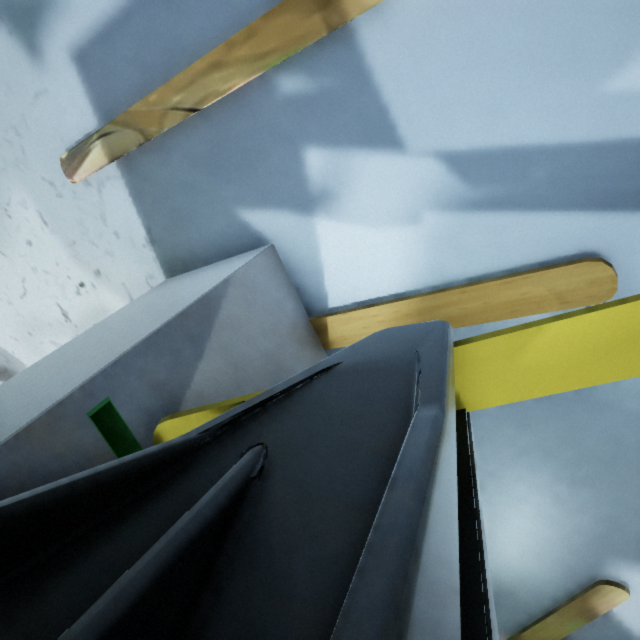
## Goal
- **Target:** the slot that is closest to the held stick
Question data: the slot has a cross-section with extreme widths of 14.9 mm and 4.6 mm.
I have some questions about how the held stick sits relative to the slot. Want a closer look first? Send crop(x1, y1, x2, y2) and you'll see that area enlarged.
crop(10, 340, 210, 540)
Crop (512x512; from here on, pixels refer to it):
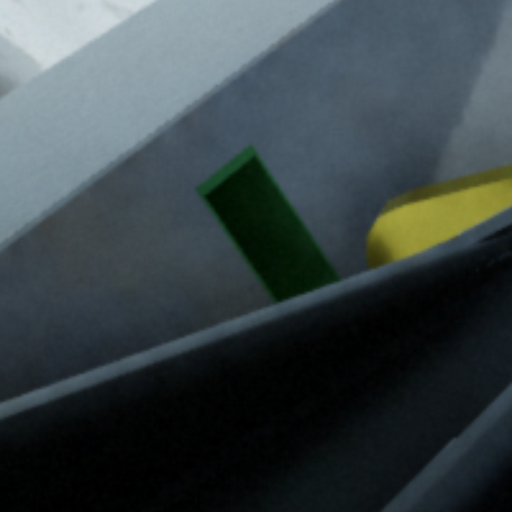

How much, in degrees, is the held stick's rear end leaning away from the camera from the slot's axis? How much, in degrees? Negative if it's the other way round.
21.5

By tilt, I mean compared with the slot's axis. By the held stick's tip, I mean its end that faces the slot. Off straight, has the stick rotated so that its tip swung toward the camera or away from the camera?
Toward the camera

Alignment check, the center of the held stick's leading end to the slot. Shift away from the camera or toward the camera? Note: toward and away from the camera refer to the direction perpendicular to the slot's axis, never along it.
Toward

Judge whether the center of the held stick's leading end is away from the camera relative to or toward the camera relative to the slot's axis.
Away

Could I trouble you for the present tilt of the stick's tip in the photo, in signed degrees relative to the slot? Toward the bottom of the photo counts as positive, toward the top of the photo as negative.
+9.5°

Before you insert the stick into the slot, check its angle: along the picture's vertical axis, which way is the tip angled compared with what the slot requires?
Down

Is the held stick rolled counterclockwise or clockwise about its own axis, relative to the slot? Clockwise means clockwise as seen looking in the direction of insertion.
Counterclockwise

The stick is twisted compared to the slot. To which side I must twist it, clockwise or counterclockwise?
Clockwise

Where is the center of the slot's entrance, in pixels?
(286, 258)

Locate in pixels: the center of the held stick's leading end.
(380, 277)

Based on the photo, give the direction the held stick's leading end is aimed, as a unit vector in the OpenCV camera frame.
[-0.95, 0.26, 0.20]

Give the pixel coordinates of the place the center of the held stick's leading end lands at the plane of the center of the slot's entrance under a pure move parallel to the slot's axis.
(349, 278)

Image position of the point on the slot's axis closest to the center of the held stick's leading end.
(317, 257)

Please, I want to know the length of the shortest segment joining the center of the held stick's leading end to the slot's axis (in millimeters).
5.4 mm

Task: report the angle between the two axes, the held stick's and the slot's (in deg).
23.4 degrees
